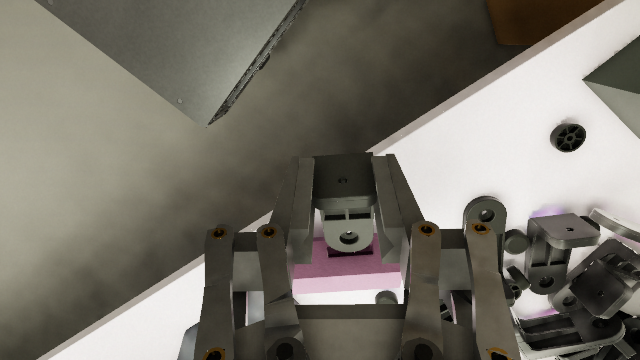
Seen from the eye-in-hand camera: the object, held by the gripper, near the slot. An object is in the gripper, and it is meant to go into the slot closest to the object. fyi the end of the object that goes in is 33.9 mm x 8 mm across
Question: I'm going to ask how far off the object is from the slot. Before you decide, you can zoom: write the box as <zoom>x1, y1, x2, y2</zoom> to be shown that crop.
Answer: <zoom>270, 120, 420, 270</zoom>
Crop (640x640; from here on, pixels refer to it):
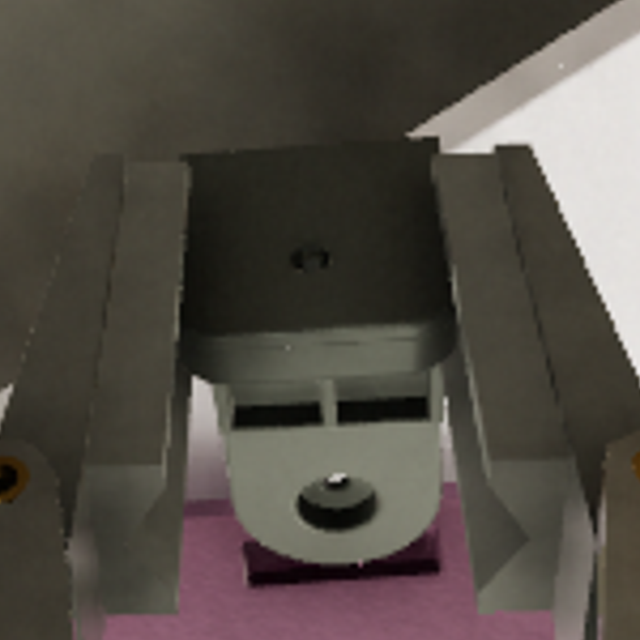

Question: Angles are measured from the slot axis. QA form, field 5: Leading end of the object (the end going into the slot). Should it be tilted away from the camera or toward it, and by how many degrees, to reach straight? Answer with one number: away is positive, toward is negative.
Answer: 14°

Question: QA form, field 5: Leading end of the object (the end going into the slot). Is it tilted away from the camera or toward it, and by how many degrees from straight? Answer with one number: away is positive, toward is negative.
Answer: -14°

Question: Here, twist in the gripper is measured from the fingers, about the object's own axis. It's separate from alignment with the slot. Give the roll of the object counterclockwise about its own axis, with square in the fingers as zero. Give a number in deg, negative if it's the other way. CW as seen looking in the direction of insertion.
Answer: 0

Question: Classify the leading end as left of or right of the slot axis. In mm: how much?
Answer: right, 0.2 mm

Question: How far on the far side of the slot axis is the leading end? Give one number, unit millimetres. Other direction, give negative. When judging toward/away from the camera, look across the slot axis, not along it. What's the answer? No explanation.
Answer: -0.2

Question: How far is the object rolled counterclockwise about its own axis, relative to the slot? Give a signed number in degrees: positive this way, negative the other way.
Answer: -2

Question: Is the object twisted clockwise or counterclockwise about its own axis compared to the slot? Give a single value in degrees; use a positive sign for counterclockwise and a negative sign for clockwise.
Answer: -2

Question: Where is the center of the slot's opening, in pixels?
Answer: (341, 556)

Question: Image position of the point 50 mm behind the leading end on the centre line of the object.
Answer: (323, 335)

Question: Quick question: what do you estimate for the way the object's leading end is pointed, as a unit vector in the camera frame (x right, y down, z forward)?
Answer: [0.11, 0.77, 0.63]

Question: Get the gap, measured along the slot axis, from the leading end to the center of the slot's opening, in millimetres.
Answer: 3.5 mm

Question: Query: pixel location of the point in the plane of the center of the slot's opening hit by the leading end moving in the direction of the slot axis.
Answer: (342, 558)
